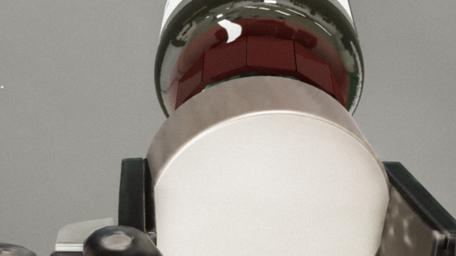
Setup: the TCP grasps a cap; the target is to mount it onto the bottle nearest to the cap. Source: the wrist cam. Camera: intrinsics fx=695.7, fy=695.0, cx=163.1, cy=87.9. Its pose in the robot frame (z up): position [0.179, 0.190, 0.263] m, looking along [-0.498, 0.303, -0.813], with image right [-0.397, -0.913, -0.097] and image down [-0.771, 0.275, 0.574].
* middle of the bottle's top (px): (258, 139)
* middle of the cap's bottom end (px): (255, 178)
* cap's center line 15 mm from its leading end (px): (266, 214)
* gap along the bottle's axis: 22.4 mm
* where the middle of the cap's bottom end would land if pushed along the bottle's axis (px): (254, 121)
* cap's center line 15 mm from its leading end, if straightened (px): (255, 223)
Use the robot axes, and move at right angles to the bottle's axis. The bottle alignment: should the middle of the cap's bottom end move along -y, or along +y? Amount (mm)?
+y, 0.9 mm
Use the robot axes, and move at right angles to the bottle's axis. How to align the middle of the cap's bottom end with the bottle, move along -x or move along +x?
-x
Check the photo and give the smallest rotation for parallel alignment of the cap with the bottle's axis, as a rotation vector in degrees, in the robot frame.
[-11, -6, 0]
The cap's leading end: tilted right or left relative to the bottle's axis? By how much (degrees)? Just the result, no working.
left, 8.9 degrees
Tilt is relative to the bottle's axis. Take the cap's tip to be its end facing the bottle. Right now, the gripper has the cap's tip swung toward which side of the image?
Left
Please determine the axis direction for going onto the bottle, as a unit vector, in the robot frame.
[0.00, 0.00, -1.00]
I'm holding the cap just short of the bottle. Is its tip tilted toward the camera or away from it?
Away from the camera.
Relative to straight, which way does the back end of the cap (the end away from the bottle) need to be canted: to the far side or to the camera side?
Far side
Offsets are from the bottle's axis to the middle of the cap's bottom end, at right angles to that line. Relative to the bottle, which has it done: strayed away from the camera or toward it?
toward
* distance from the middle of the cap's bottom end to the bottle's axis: 6.2 mm
